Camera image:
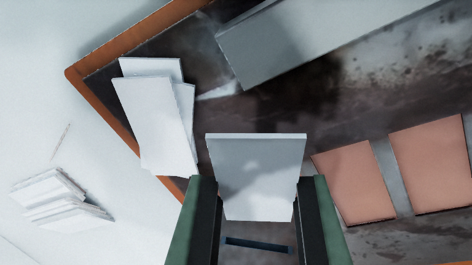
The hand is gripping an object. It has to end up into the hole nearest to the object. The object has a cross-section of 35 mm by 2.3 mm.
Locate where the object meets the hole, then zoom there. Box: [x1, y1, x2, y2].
[130, 0, 390, 260]
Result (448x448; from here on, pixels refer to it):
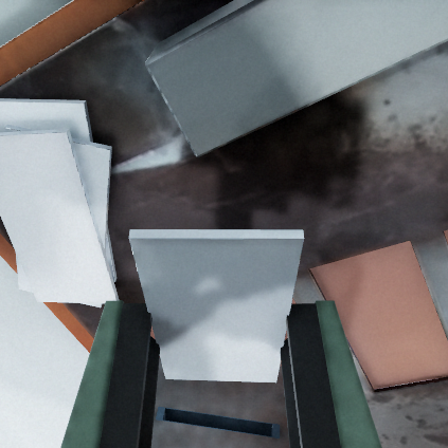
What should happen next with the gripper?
Swing the object's back end 2.4° to the right and 14.7° away from the viewer, pivoting on its leading end. Turn it 5.5° clockwise, as seen from its back end. Shift the object 2 mm toward the viewer. Then slide it straight in.
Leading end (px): (220, 377)
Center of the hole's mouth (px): (217, 422)
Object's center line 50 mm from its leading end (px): (217, 297)
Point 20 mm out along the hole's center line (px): (219, 386)
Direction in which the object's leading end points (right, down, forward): [0.07, 0.62, 0.78]
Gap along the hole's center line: 23 mm
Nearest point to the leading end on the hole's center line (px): (220, 382)
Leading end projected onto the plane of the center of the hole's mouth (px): (217, 417)
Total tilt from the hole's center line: 14.9°
